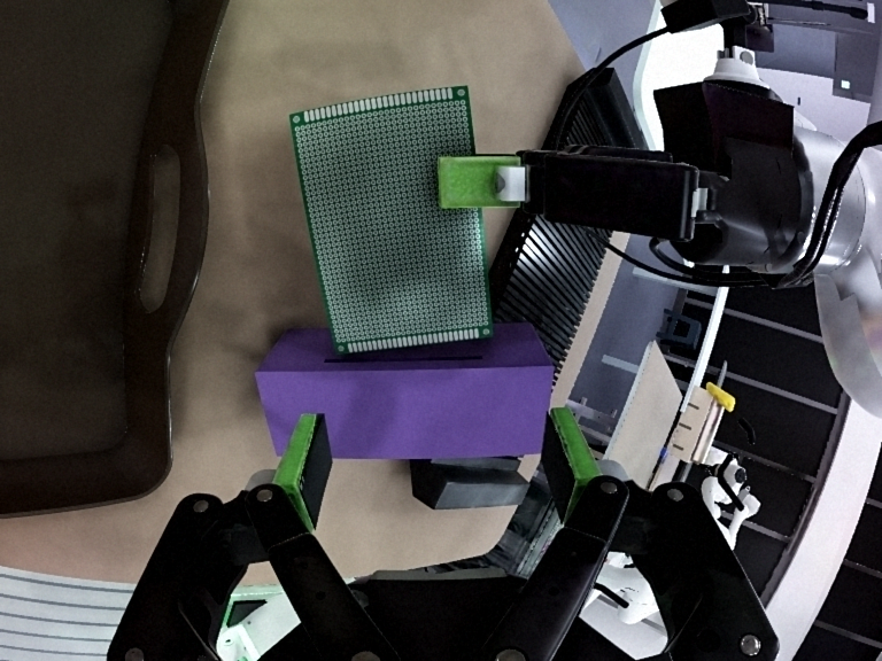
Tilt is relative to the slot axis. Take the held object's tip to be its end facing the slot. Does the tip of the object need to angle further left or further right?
Further left

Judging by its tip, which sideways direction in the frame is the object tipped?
Right

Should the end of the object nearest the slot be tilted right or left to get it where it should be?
left

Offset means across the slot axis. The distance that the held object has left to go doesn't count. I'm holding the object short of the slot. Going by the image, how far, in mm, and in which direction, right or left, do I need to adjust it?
6.1 mm, left

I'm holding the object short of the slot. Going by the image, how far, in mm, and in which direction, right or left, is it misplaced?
6.1 mm, right

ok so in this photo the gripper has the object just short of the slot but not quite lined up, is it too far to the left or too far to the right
too far to the right
